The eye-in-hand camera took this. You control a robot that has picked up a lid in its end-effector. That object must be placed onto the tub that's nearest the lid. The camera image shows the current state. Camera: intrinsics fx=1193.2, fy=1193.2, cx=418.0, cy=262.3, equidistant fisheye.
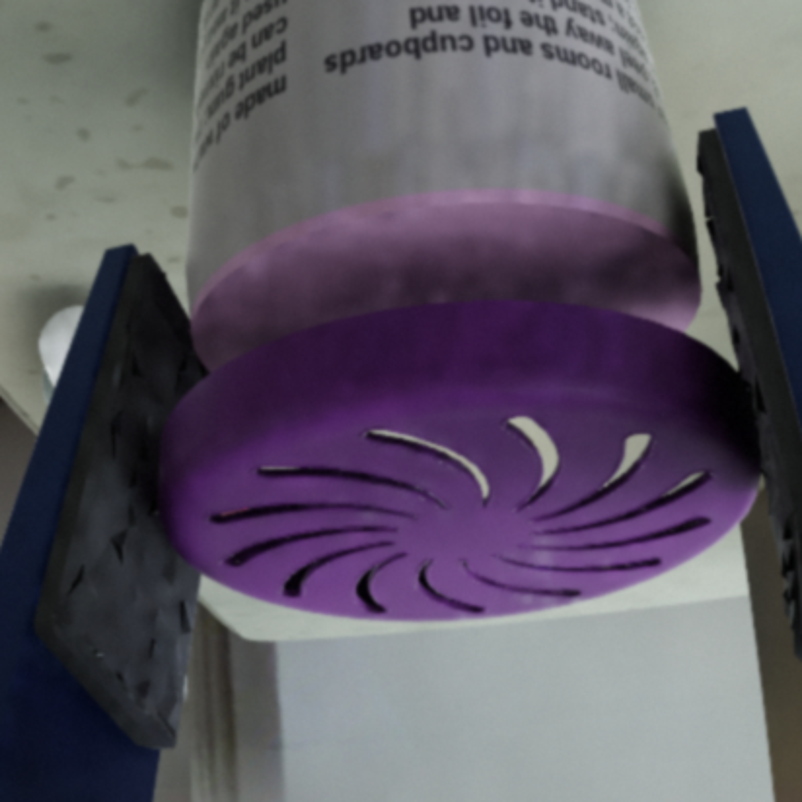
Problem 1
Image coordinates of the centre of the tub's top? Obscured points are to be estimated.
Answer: x=448, y=333
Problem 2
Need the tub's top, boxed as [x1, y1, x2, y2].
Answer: [196, 205, 702, 422]
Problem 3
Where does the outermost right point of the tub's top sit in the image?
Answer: x=700, y=307
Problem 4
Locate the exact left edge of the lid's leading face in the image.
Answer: x=169, y=482
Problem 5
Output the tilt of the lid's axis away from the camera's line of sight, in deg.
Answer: 65°
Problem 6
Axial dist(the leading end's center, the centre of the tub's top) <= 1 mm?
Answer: No
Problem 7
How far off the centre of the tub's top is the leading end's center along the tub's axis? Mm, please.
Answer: 15.1 mm
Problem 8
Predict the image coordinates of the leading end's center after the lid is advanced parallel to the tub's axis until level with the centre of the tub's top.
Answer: x=445, y=332
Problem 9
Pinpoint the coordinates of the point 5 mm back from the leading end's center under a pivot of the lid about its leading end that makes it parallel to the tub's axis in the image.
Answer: x=462, y=507
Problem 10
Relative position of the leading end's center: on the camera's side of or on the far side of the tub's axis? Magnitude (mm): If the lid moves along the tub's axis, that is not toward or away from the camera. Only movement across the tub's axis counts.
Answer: Camera's side, 0.5 mm
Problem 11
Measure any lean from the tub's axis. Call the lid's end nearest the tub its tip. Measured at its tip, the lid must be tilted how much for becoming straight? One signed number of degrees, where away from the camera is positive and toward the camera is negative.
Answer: -7°
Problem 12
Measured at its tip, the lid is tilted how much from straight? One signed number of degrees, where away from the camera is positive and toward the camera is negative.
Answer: +7°
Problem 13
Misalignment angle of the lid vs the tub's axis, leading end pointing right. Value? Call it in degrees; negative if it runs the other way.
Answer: 1
